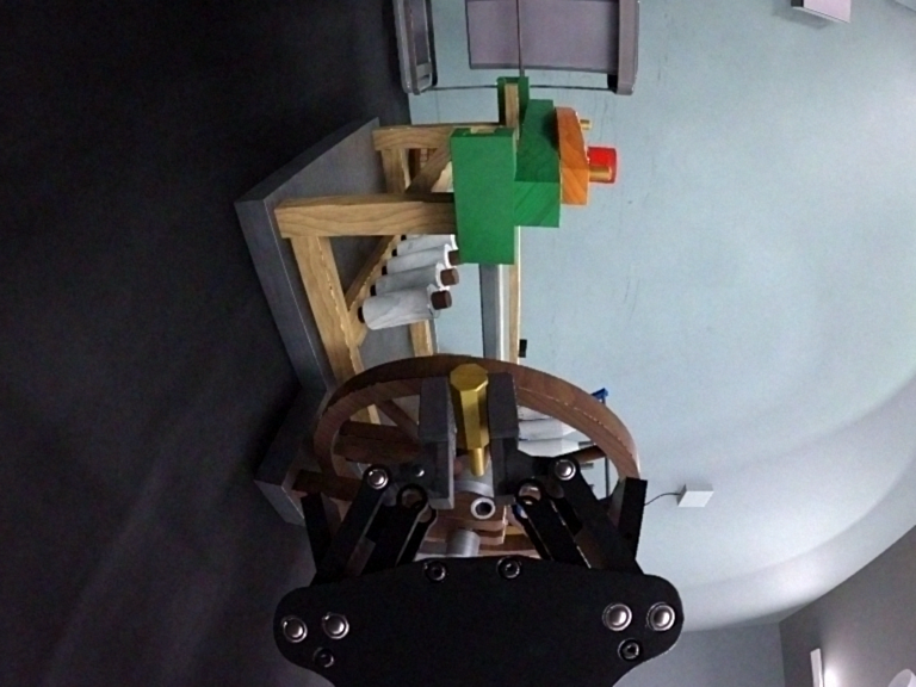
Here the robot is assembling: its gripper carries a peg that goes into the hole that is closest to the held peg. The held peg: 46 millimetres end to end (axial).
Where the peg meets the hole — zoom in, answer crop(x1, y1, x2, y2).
crop(420, 400, 560, 540)
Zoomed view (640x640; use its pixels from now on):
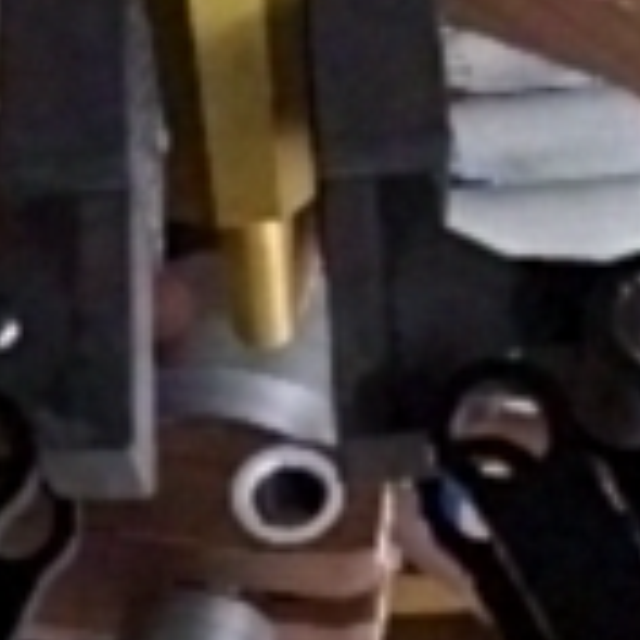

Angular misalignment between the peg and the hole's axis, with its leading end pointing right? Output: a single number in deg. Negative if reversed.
-1

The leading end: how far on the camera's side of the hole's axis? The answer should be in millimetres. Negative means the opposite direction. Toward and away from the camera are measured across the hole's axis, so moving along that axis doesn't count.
-2.4

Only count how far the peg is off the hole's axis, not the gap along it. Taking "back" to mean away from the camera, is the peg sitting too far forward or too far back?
too far back

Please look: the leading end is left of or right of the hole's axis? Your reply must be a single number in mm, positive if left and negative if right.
0.2
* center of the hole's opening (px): [287, 494]
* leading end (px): [264, 326]
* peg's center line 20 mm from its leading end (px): [248, 167]
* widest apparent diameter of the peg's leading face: 67 px
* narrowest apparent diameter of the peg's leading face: 56 px
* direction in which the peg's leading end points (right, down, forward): [0.09, 0.75, 0.65]
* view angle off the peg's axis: 33 degrees
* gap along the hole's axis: 22.3 mm
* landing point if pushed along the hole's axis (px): [282, 470]
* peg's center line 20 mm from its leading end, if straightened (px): [245, 164]
